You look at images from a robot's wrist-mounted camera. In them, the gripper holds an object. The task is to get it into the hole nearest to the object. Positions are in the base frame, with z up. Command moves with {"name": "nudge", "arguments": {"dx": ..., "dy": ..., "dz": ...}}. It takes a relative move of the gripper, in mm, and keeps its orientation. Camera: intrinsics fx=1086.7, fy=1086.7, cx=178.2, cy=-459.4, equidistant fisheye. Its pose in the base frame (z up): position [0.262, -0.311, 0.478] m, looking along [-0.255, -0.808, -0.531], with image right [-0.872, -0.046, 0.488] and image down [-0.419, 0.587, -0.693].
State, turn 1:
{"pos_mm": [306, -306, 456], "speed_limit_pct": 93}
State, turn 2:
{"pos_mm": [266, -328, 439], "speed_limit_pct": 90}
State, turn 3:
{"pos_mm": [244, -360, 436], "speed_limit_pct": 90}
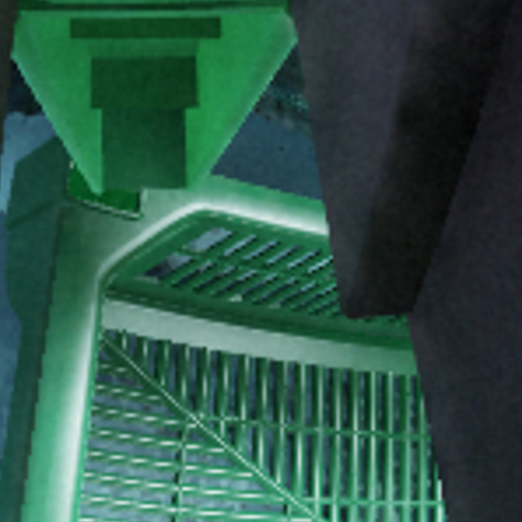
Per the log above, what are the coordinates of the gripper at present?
[244, -360, 436]

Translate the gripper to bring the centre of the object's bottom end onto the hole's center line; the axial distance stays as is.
{"name": "nudge", "arguments": {"dx": 0, "dy": -2, "dz": 0}}

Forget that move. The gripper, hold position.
{"name": "nudge", "arguments": {"dx": 0, "dy": 0, "dz": 0}}
